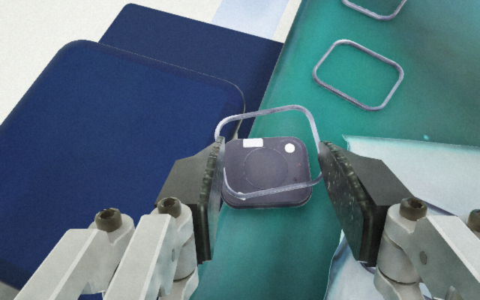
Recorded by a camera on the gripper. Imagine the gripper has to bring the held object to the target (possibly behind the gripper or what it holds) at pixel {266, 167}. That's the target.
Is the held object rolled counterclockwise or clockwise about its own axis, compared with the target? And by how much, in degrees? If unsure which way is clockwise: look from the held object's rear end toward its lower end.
11° counterclockwise
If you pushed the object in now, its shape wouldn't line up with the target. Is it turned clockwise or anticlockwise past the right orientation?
It's turned anticlockwise past it.
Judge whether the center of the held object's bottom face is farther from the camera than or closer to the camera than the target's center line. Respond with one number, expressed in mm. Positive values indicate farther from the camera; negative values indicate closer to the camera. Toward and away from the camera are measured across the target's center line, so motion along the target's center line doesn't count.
3
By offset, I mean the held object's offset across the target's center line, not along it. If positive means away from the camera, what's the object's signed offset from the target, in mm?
+3 mm
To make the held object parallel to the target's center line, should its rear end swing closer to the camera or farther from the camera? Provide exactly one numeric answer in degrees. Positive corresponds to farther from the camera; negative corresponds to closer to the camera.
6
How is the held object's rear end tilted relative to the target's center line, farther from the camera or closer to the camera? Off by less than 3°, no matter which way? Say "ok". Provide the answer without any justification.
Closer
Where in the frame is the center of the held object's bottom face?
(269, 150)
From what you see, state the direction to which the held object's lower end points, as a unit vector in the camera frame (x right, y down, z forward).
[0.03, 0.30, 0.95]
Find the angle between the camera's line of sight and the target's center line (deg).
21
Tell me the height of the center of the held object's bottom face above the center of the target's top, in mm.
12
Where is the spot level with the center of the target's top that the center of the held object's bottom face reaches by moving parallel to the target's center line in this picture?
(267, 161)
